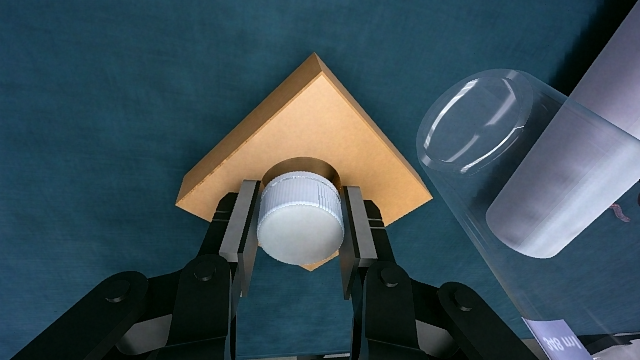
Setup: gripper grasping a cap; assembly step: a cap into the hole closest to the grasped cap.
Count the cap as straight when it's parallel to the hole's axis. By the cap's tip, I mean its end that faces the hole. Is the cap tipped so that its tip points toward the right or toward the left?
Its tip points toward the right.
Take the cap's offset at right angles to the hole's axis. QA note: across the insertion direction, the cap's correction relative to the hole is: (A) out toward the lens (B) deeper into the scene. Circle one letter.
A
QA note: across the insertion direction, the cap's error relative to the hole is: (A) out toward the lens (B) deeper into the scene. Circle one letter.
B
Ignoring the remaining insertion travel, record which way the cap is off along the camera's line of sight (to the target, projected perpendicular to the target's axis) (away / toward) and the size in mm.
Away, 2.2 mm
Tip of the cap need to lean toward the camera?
Yes
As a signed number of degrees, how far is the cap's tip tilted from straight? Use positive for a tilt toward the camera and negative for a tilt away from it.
-8°
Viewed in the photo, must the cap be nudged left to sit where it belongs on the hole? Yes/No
No
